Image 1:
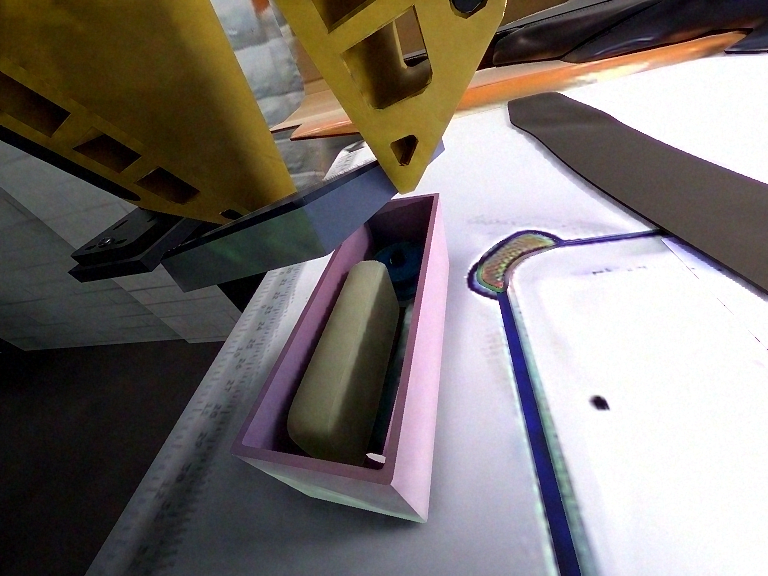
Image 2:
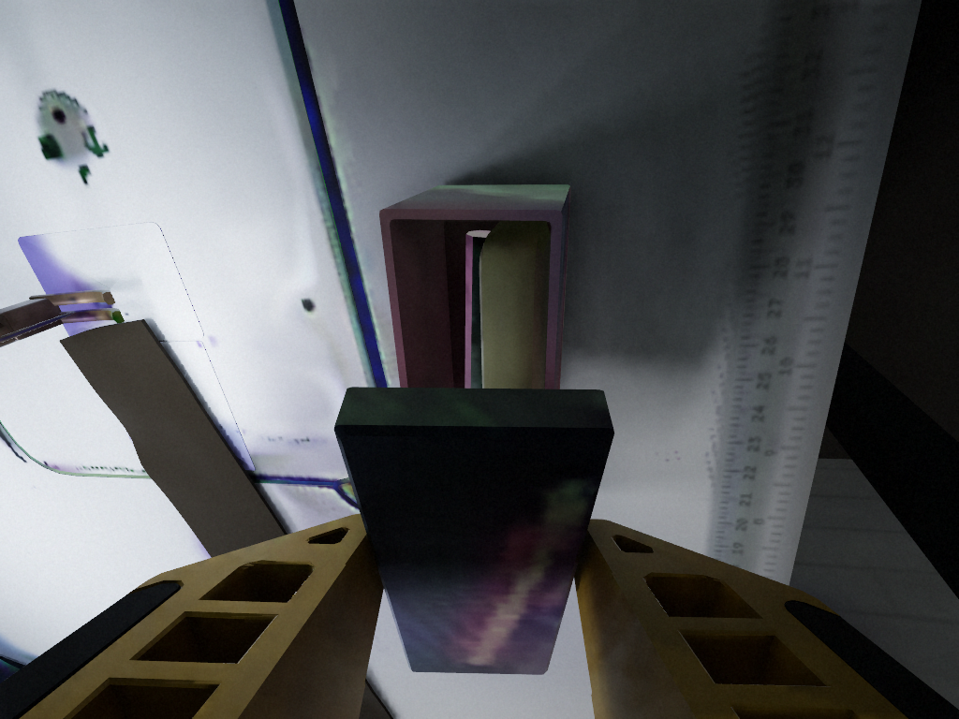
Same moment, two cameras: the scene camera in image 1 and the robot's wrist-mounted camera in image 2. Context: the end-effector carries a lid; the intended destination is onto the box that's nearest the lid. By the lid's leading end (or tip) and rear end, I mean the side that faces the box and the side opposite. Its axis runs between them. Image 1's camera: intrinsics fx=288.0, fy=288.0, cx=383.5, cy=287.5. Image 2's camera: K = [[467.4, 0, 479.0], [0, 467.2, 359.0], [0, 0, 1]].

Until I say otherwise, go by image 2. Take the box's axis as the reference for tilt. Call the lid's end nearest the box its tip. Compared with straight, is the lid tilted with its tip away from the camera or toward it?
It's tilted with its tip toward the camera.

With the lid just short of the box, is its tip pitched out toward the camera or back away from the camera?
Out toward the camera

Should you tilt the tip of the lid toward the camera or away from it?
away

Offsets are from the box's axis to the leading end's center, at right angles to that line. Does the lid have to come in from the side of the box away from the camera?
Yes

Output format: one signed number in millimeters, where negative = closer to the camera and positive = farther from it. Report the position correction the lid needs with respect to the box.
-18.5

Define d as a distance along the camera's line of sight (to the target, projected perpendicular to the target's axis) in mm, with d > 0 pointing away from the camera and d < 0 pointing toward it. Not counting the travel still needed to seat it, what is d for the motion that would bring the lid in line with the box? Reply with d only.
-18.5

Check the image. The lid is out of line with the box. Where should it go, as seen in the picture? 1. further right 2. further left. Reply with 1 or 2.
2

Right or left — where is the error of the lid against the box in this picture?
Right

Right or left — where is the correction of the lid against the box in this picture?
Left

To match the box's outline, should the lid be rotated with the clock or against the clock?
against

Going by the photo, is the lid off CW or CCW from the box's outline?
It's off 3° CW.

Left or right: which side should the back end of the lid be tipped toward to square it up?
Left
